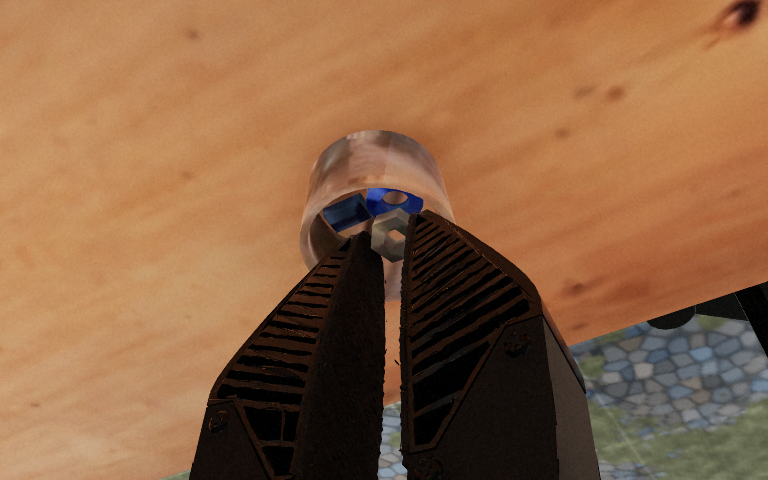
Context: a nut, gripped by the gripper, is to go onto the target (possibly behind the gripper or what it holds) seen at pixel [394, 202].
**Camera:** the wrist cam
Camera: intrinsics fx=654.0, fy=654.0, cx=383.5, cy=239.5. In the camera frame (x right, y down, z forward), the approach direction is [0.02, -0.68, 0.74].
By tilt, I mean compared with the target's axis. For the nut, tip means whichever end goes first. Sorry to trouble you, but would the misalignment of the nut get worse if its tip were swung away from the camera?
Yes
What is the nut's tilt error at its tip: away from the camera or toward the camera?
The tip is off by 14° away from the camera.
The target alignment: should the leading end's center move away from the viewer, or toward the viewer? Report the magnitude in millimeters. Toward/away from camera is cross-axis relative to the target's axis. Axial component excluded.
Away, 6.4 mm
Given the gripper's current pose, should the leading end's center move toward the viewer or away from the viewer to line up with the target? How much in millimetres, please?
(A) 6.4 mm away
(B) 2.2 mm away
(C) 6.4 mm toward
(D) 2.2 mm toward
A
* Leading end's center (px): [397, 230]
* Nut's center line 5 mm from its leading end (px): [394, 240]
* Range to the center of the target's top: 18.2 cm
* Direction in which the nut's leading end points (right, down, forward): [0.17, -0.48, 0.86]
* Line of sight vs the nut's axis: 29°
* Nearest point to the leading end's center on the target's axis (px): [394, 249]
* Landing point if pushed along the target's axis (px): [397, 184]
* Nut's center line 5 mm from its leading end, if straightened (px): [397, 244]
